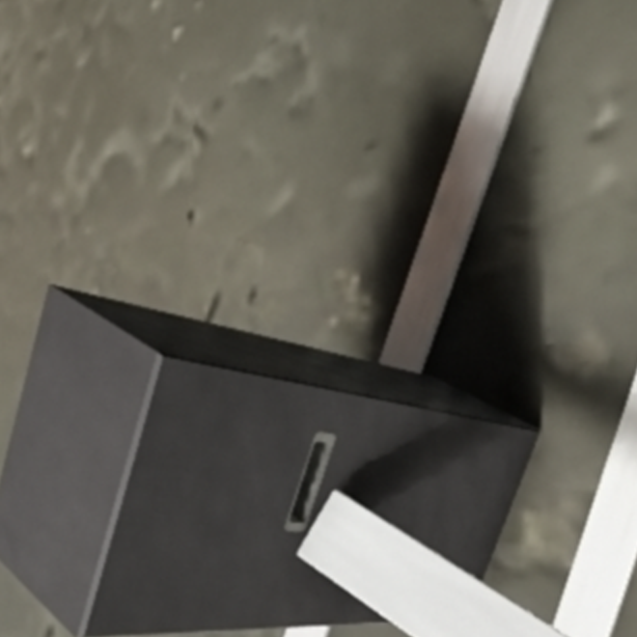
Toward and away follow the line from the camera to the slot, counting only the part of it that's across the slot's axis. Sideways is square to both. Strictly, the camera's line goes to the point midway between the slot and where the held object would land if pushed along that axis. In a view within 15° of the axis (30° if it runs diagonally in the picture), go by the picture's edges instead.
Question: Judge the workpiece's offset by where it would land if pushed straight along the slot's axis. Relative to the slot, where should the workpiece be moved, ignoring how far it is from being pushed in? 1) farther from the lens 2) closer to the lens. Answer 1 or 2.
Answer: 2
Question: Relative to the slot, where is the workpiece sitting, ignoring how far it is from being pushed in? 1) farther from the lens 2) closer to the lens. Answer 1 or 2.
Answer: 1
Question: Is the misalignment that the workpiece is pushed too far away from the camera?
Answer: Yes
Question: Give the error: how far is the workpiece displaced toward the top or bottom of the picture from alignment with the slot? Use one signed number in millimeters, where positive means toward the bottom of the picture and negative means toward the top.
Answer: +5.3 mm
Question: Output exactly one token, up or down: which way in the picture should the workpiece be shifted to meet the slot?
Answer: up
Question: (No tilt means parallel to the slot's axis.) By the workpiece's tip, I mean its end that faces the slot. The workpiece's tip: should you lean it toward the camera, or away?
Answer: away
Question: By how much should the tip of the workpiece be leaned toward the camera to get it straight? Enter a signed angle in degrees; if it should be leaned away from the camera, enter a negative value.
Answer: -1.6°
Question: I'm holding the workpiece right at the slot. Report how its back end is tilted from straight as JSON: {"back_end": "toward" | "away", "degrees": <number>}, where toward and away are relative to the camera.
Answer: {"back_end": "away", "degrees": 1.6}
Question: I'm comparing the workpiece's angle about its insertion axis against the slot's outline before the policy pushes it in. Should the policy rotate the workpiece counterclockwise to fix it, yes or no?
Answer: Yes.
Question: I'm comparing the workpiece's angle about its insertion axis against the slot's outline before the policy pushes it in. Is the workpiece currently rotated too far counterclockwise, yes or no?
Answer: No.
